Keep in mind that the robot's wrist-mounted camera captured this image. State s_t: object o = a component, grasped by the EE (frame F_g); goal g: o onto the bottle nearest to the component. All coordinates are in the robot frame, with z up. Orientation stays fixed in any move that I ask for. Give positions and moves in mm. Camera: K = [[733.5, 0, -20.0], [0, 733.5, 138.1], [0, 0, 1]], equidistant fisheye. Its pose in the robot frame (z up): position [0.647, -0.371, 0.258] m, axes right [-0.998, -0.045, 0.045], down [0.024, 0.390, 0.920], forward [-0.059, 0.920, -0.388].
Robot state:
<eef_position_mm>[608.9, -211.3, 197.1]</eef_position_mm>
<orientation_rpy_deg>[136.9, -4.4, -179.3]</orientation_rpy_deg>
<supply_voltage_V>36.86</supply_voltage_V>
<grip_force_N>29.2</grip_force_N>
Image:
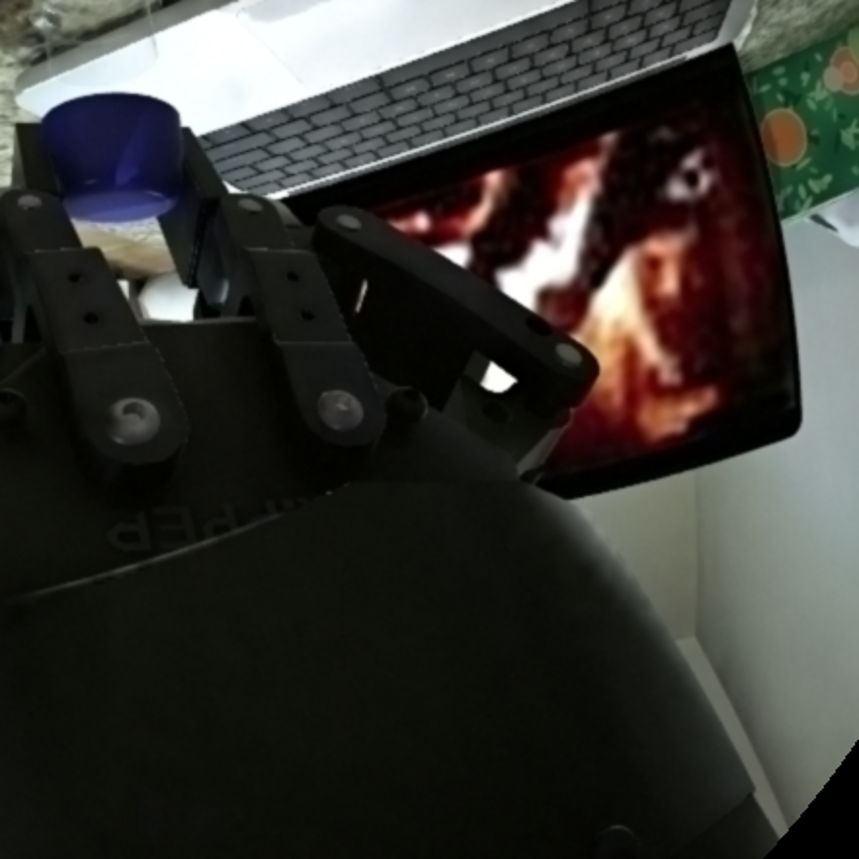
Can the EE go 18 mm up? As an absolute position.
[608.9, -211.3, 215.1]

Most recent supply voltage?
36.86 V

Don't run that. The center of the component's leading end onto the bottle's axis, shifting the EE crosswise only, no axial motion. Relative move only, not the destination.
[0.5, -2.0, 0.0]
